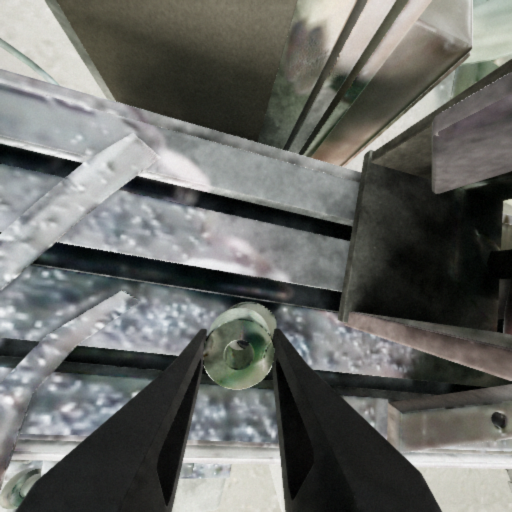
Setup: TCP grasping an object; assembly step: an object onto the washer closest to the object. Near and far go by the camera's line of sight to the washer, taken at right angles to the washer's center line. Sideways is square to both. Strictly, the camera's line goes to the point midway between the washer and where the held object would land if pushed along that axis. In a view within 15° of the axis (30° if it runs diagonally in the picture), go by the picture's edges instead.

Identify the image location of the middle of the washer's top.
[249, 336]

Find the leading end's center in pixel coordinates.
[239, 337]

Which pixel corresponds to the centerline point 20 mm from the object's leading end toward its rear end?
[239, 354]

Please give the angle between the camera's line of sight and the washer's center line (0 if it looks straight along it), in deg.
18 deg

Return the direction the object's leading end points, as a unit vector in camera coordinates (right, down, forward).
[-0.08, -0.04, 1.00]

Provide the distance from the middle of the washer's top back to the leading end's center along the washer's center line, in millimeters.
8.8 mm

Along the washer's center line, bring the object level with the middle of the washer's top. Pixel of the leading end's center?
[238, 333]

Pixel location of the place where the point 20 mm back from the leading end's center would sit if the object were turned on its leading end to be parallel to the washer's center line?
[242, 348]

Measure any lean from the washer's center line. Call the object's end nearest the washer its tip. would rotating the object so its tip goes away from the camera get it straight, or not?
yes

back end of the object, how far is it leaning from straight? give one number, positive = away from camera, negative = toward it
+6°

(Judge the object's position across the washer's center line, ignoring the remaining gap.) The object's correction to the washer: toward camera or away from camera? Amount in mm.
Away from camera, 4.8 mm.

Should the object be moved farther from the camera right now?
Yes

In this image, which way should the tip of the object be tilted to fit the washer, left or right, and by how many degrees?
Left, 9 degrees

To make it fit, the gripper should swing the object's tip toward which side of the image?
Left
